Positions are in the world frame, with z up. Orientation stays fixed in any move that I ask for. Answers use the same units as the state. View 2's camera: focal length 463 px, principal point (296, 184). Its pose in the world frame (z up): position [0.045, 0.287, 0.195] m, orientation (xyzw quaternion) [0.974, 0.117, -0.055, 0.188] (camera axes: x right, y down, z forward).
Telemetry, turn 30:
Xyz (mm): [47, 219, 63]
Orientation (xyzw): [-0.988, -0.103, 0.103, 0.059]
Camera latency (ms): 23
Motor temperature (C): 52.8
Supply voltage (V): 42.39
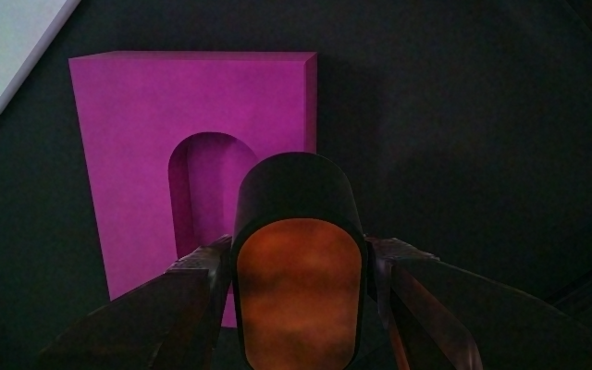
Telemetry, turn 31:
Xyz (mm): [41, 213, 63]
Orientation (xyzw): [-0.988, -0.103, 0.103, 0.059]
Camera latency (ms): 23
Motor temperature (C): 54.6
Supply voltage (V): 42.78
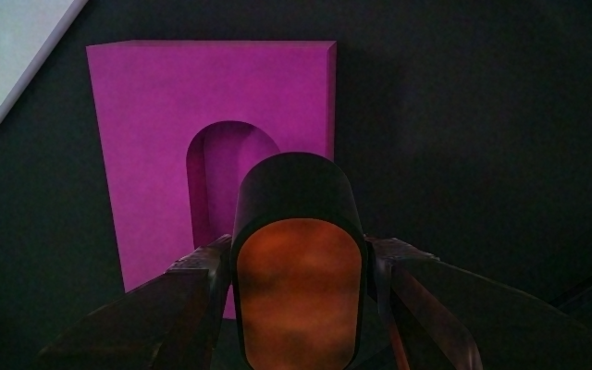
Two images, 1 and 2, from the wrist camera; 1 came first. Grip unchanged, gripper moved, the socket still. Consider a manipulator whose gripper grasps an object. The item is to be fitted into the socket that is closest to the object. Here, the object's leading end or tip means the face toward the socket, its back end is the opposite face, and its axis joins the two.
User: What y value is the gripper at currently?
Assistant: 213 mm

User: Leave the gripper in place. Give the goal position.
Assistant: [41, 213, 63]

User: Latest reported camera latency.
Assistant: 23 ms

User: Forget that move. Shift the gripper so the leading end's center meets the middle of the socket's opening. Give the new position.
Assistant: [15, 209, 44]
